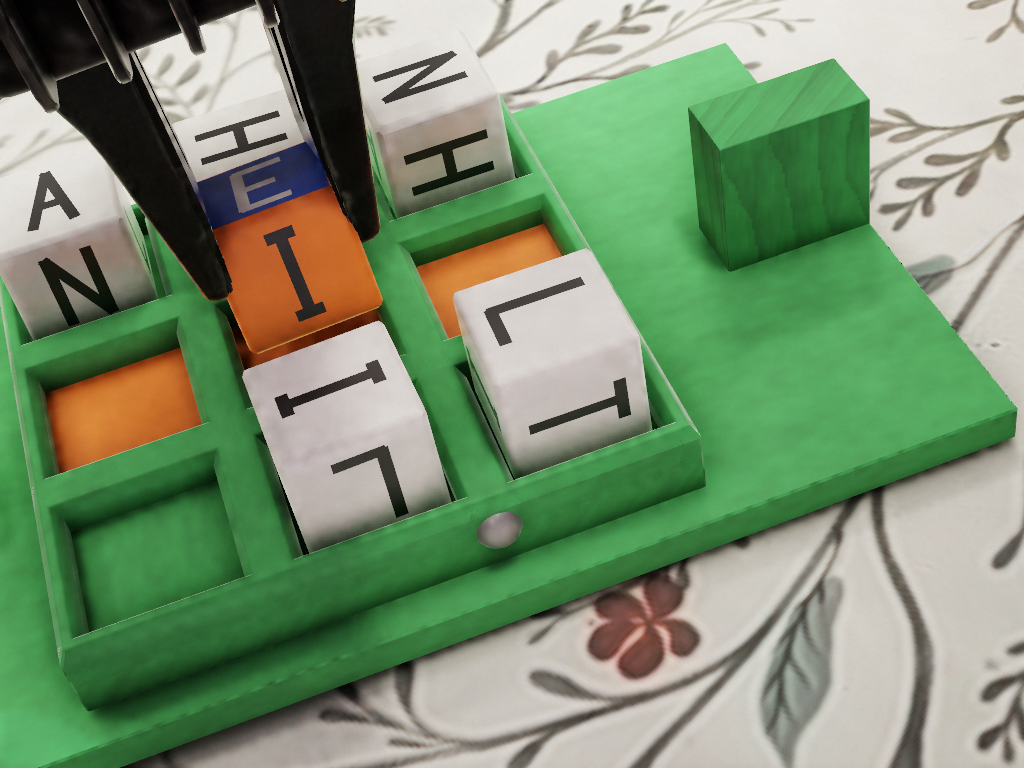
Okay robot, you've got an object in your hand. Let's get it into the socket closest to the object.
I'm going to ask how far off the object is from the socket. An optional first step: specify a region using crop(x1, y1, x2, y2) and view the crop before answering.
crop(130, 160, 500, 530)
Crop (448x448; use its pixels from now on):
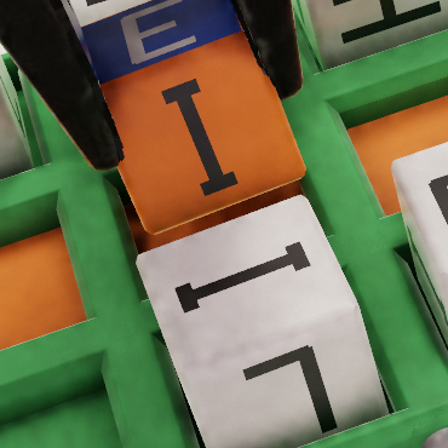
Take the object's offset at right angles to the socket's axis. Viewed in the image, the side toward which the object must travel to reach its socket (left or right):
Left
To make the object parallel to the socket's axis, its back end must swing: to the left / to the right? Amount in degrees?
right, 3.5°
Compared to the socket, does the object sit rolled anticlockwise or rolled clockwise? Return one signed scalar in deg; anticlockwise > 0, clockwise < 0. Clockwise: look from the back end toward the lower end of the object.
-1.2
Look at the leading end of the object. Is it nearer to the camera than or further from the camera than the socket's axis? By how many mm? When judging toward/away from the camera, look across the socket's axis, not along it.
0 mm
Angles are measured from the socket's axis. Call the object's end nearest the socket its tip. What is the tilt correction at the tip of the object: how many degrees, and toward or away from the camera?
13.8° away from the camera
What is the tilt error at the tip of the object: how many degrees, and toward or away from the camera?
13.8° toward the camera
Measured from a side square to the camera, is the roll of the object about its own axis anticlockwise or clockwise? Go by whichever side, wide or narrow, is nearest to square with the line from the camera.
clockwise
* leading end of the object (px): (217, 172)
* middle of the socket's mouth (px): (214, 203)
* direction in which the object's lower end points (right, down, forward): [0.28, 0.80, 0.53]
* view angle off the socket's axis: 48.4°
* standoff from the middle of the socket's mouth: 4 mm
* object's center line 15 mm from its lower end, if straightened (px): (186, 78)
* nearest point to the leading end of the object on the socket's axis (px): (206, 178)
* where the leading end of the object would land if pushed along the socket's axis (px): (226, 198)
